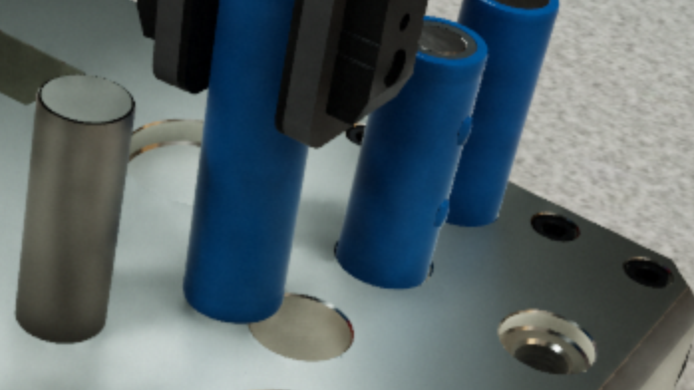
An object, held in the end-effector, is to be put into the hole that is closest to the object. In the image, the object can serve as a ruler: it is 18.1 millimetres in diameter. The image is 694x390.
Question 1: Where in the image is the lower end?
[232, 296]

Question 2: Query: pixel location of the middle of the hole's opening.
[300, 326]

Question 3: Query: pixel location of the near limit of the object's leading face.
[225, 324]

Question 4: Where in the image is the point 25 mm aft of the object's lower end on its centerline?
[250, 175]

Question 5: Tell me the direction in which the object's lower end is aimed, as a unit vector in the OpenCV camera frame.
[-0.14, 0.84, 0.53]

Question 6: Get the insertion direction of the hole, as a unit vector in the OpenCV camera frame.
[-0.18, 0.81, 0.56]

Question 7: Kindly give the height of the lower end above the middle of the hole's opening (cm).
0.20

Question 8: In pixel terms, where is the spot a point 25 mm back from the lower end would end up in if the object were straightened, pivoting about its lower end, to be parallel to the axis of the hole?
[255, 180]

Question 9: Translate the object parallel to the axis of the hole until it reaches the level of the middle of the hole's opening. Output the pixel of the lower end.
[230, 304]

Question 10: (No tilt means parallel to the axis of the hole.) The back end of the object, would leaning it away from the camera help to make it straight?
No

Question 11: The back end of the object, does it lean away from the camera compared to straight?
Yes

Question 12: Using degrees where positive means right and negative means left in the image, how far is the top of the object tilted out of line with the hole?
-2°

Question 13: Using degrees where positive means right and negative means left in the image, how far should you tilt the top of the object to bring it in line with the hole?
2°

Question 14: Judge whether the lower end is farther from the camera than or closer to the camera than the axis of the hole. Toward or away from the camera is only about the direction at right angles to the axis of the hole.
farther

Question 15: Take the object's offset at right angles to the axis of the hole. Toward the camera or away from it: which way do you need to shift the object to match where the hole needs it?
Toward
